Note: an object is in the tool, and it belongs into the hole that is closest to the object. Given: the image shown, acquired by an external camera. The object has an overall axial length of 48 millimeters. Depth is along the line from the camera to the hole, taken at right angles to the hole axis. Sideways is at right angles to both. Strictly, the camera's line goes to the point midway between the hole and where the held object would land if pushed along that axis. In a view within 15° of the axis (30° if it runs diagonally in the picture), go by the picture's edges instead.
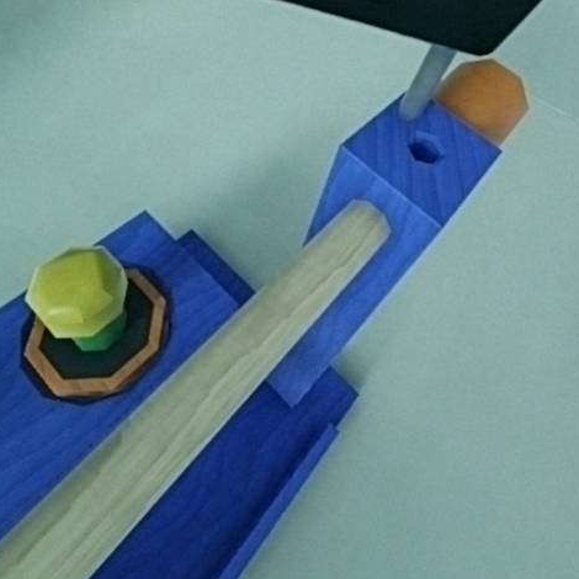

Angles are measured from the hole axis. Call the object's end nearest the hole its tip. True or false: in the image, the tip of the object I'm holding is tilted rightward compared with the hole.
False
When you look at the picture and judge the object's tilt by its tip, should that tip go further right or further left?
The tip should go further right.
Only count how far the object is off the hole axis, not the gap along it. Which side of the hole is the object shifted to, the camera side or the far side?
The far side, 3.0 mm.
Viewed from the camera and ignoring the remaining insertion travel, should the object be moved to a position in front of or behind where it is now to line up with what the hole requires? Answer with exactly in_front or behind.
in_front
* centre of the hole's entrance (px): (425, 148)
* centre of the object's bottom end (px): (404, 118)
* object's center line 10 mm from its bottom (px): (425, 81)
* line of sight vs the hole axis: 45 deg
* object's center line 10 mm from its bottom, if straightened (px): (424, 80)
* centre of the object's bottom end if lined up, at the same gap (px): (428, 144)
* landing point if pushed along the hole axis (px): (403, 122)
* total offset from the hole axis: 6.6 mm
